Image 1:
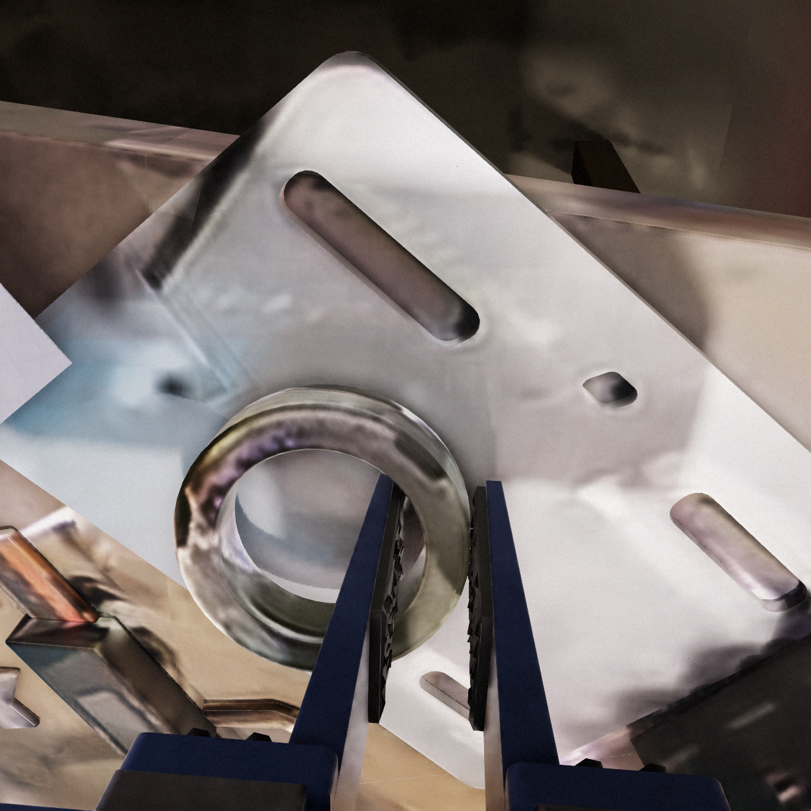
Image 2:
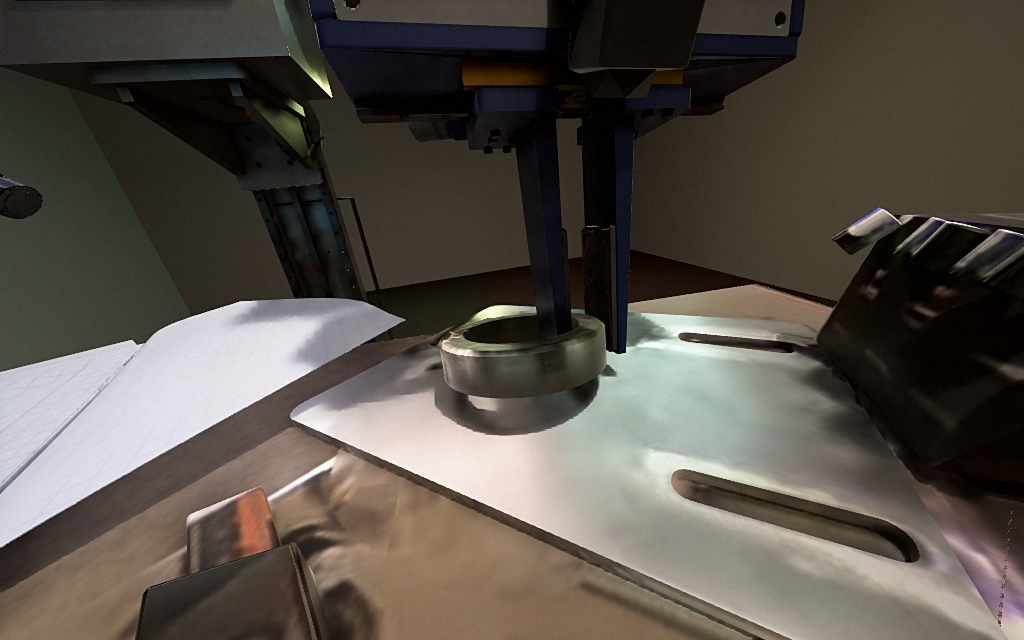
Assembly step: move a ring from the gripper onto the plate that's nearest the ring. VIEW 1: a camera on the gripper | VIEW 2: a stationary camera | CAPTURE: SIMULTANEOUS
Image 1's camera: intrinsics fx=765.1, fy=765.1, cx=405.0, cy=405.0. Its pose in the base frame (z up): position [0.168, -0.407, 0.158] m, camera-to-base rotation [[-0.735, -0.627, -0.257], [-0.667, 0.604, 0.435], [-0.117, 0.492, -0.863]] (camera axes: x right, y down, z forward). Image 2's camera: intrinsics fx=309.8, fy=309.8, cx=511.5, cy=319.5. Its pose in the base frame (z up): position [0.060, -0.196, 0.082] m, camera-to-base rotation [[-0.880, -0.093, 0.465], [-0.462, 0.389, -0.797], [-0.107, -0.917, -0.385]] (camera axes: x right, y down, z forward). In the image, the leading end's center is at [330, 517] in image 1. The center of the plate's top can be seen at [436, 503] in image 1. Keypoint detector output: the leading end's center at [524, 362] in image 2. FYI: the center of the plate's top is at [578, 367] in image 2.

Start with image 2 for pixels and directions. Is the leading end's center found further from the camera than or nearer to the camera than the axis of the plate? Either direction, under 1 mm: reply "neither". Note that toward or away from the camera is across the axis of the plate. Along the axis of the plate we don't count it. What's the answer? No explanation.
Nearer
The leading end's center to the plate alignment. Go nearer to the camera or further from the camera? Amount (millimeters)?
8.6 mm further
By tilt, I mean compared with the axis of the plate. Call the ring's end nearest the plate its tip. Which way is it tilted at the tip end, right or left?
right
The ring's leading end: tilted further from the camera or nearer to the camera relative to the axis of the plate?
Nearer
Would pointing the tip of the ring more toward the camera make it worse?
Yes
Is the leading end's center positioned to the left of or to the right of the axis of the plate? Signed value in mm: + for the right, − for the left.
-23.7
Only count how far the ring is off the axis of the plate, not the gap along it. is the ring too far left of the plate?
yes
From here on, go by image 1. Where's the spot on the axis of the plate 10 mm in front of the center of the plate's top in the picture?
[433, 528]
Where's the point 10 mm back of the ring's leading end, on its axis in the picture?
[323, 537]
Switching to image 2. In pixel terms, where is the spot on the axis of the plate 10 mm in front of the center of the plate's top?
[578, 347]
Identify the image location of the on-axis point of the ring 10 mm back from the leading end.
[521, 340]
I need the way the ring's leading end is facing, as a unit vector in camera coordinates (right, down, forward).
[0.11, 0.98, 0.19]
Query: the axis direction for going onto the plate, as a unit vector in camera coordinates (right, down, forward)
[0.11, 0.92, 0.39]
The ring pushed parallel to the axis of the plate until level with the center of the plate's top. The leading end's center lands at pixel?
[526, 380]
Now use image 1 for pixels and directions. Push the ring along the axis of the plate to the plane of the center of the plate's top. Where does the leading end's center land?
[337, 496]
